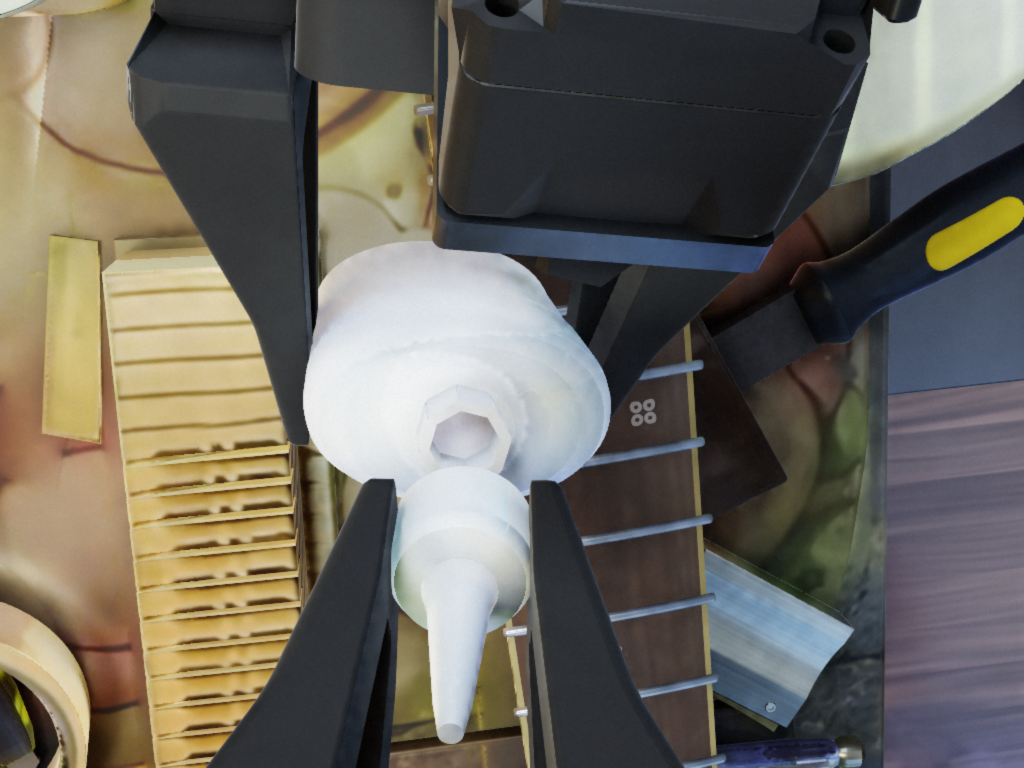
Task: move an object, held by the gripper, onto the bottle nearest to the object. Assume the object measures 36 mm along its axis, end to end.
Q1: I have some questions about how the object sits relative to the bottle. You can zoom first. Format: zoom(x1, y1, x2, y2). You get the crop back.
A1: zoom(230, 218, 780, 768)
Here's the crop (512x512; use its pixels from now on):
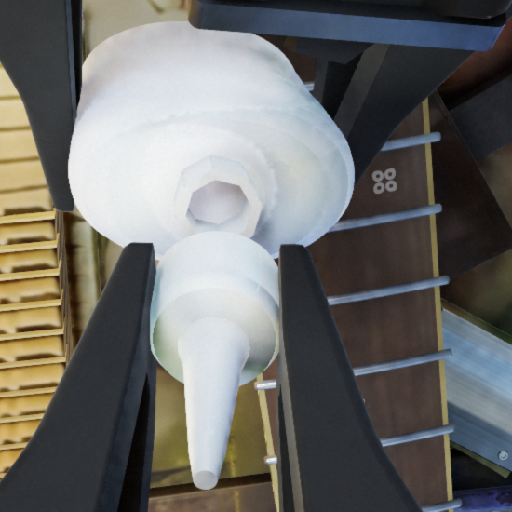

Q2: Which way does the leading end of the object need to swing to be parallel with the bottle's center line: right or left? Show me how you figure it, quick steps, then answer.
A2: Leading end at (217, 288)
30 mm back along its center line: (207, 444)
If it were straight, that would be at (241, 402)
The difference has a component of 42.3 px left
At about 9.9 px/mm, that's 42.3 / 9.9 = 4.3 mm
Its tail end leans asin(4.3 / 30) = 8° that way, so its leading end points right
=> Left

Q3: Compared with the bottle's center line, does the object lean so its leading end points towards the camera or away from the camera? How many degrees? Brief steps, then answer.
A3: If it were straight, the object would be seen about 23° from end-on
It's seen about 32° from end-on
Its tail end leans 32 - 23 = 9° away from the camera, so its leading end points towards the camera
=> 9° towards

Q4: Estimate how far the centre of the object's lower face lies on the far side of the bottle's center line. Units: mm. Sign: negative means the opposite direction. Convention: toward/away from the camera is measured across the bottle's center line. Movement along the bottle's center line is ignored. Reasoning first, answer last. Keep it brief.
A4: Leading end at (217, 288), bottle at (219, 211)
Gap along the axis ≈ 19.6 mm
Pushed straight on, it lands at (206, 235)
Its miss has a component of 20.6 px away from the camera
Scale that way ≈ 6.61 px/mm
Offset = 20.6 / 6.61 = 3.1 mm
=> 3.1

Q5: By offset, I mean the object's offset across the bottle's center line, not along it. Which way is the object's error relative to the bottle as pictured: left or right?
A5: Left

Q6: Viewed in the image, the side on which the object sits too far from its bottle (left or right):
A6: Left

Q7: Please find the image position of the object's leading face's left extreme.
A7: (154, 297)

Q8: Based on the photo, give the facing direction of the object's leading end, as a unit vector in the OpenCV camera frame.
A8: [0.00, -0.42, 0.91]

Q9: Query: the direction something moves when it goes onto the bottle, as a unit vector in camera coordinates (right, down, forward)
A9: [-0.12, -0.27, 0.96]

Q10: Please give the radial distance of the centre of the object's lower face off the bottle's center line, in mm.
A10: 4.0
